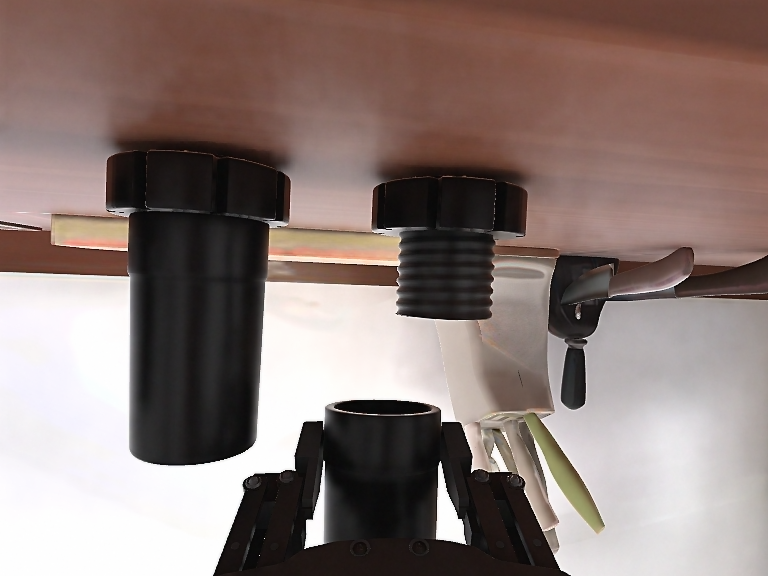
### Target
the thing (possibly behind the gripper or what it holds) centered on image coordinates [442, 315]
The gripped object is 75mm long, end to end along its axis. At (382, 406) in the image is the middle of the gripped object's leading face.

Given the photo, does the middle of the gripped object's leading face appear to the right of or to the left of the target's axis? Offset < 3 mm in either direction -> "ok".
Left
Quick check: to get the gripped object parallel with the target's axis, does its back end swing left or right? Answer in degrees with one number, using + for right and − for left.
-1.6
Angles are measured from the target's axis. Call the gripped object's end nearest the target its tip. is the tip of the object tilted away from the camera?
yes
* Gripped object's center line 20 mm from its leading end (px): (381, 461)
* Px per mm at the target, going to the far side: 0.3
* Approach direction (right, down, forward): [0.04, -1.00, -0.03]
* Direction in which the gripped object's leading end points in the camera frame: [0.02, -0.99, 0.10]
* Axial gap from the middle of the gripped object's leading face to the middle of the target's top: 35.0 mm
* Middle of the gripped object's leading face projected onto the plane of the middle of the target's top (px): (387, 313)
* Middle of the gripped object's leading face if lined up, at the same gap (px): (438, 409)
